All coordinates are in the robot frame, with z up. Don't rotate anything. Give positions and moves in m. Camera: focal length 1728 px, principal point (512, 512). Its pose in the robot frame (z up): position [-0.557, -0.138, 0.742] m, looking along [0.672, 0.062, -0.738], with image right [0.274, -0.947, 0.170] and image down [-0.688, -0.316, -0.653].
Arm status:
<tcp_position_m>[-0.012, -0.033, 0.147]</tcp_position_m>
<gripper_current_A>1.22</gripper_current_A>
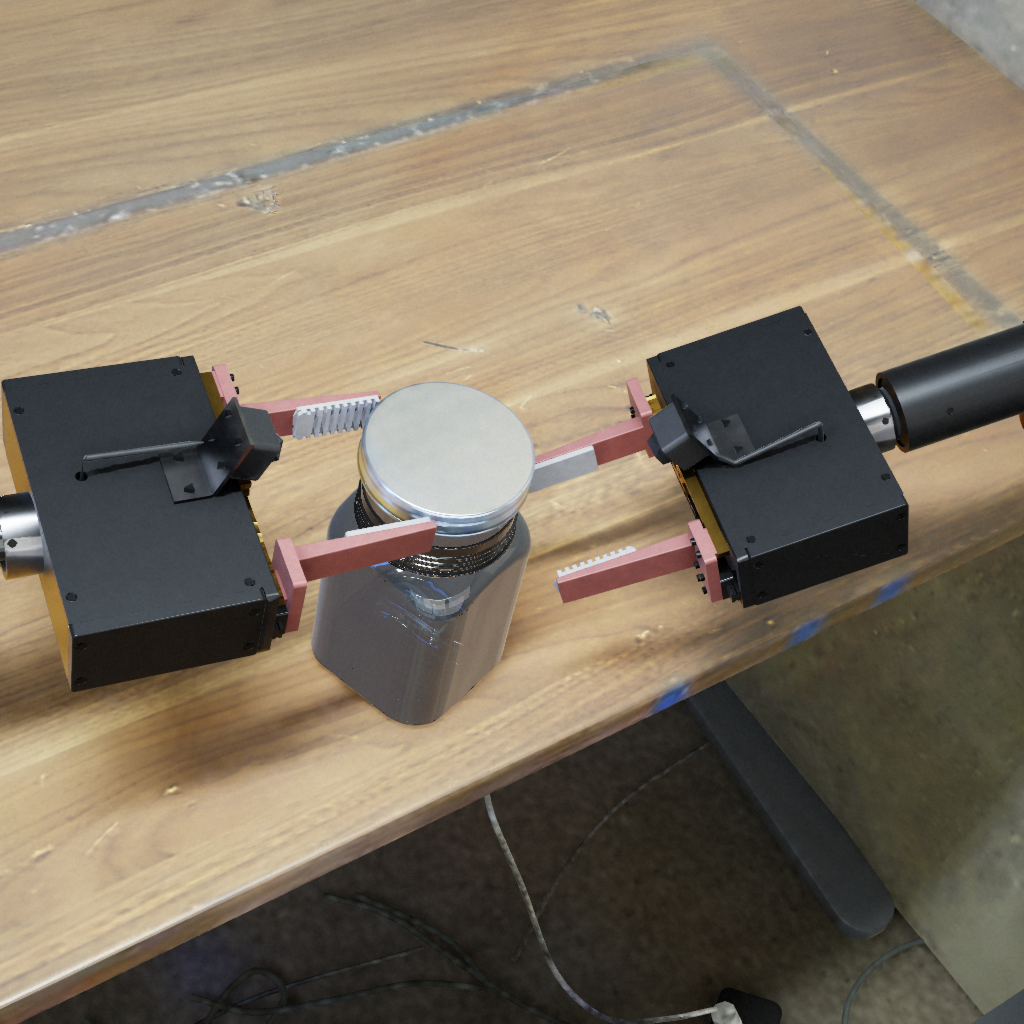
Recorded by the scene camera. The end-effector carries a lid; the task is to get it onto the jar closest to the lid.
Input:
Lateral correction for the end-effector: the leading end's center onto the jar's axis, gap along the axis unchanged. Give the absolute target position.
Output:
[-0.012, -0.034, 0.147]

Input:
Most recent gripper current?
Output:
1.22 A

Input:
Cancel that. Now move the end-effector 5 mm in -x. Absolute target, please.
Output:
[-0.017, -0.033, 0.147]
